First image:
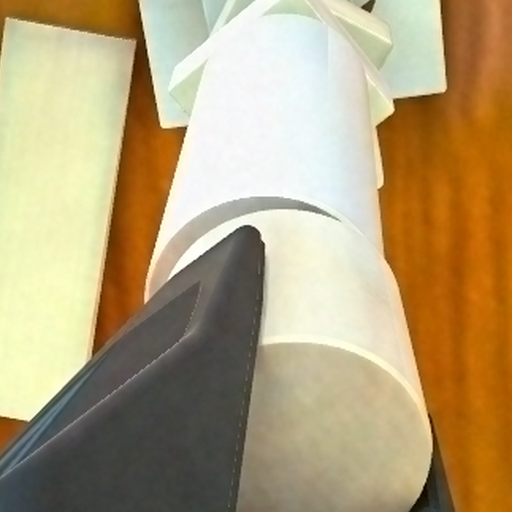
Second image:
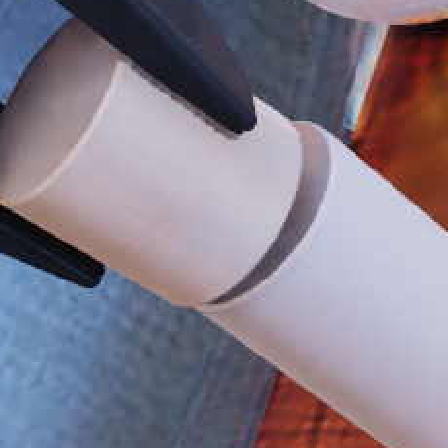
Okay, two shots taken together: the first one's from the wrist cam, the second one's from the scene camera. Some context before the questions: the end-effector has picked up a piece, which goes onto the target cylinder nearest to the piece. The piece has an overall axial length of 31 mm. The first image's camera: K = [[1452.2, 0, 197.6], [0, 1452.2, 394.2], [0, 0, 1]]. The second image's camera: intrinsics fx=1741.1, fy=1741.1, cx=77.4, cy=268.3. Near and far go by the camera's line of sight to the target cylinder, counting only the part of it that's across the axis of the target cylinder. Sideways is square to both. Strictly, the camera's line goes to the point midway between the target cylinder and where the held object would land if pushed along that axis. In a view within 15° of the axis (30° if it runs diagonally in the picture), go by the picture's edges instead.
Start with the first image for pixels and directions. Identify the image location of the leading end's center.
[279, 316]
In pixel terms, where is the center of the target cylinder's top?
[265, 307]
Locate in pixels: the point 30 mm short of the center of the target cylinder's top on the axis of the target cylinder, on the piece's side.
[257, 428]
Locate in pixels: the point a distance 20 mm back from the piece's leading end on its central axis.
[288, 405]
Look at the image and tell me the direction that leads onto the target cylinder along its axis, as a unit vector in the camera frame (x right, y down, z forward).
[0.07, -0.48, 0.87]
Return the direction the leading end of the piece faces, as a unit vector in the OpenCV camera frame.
[0.00, -0.54, 0.84]
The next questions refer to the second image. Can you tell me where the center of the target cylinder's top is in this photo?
[248, 211]
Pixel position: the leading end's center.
[230, 211]
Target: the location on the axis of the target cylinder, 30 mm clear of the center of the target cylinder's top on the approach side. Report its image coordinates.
[90, 90]
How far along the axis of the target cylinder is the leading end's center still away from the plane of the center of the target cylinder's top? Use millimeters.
3 mm
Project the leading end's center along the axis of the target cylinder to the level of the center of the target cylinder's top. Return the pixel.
[244, 222]
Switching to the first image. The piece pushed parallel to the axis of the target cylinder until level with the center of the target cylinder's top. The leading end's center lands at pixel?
[280, 306]
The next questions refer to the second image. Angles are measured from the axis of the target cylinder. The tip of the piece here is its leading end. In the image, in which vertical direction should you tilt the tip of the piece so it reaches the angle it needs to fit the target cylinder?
Down
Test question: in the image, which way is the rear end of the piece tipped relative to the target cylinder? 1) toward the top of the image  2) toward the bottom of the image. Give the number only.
2
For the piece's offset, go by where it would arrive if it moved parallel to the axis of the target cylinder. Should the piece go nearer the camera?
No
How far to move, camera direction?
1 mm away from the camera.
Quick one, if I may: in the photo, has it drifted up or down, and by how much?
Down, 2 mm
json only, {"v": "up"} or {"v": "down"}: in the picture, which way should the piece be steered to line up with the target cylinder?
{"v": "up"}
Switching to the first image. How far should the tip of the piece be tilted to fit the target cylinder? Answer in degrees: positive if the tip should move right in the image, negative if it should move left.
+4°
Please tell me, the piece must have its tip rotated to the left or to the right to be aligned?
To the right.
